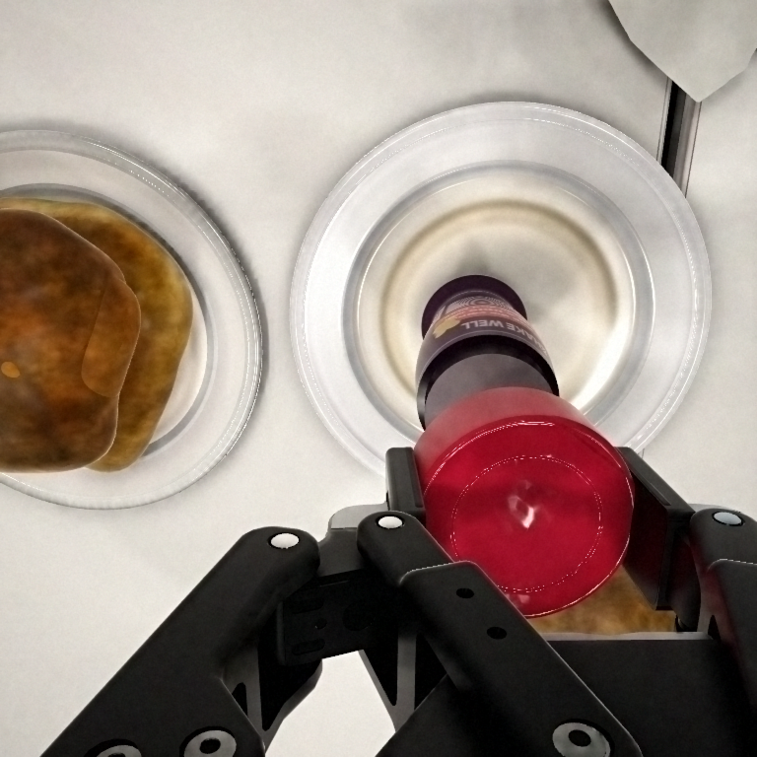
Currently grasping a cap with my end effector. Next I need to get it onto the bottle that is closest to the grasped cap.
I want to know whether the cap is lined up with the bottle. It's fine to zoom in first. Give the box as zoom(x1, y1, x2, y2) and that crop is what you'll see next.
zoom(320, 260, 680, 620)
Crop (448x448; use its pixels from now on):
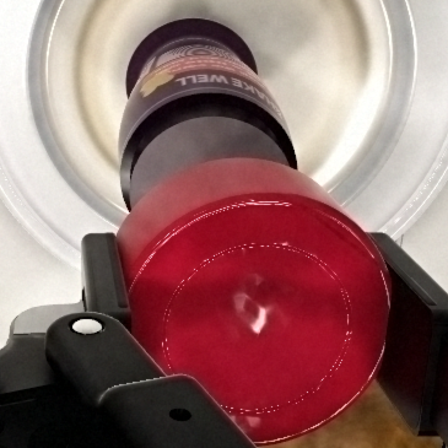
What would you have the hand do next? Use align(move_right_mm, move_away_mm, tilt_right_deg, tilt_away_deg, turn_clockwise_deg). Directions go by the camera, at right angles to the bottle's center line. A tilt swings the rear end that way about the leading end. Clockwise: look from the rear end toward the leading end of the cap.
align(-1.1, 5.5, -7, 1, 0)
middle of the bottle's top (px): (211, 194)
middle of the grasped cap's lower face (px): (231, 277)
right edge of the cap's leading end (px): (356, 249)
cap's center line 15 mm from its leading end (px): (249, 314)
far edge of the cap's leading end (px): (252, 384)
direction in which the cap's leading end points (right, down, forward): [-0.03, -0.30, 0.95]
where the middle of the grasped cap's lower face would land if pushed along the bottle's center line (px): (211, 173)
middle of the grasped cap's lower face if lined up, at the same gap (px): (230, 302)
